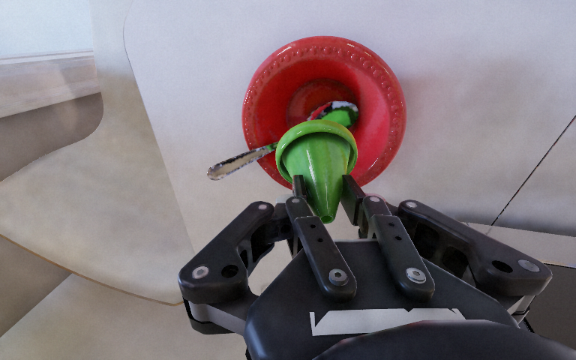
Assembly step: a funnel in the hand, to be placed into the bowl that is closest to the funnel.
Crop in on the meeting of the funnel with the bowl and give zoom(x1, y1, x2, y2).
zoom(220, 0, 510, 290)
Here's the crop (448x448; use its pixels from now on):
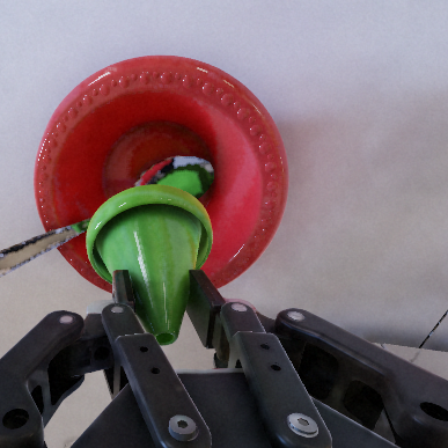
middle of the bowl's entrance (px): (149, 207)
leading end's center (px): (147, 237)
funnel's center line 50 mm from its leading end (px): (159, 304)
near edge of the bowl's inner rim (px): (182, 80)
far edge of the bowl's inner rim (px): (127, 293)
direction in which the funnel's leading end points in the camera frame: [-0.02, -0.72, 0.69]
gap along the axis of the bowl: 17.6 mm
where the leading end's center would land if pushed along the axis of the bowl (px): (150, 224)
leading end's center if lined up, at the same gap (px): (146, 220)
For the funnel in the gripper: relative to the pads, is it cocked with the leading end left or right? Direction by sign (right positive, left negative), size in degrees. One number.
0.3
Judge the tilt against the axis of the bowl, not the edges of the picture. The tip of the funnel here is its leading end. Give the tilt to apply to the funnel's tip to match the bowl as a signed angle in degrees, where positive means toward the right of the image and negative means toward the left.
+15.1°
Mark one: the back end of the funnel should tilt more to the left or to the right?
left
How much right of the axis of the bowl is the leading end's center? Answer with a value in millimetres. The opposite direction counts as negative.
3.1
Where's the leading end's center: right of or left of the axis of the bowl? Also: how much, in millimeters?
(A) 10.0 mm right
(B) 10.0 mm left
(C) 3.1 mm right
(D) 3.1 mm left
C
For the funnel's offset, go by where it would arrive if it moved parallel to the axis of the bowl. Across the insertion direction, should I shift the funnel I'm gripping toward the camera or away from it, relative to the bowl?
I should shift it toward the camera.
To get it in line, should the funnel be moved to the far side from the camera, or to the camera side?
To the camera side, 10.3 mm.
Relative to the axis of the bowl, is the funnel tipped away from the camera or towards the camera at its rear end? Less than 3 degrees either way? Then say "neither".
away
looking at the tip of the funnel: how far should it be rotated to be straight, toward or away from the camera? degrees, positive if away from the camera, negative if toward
+9.5°
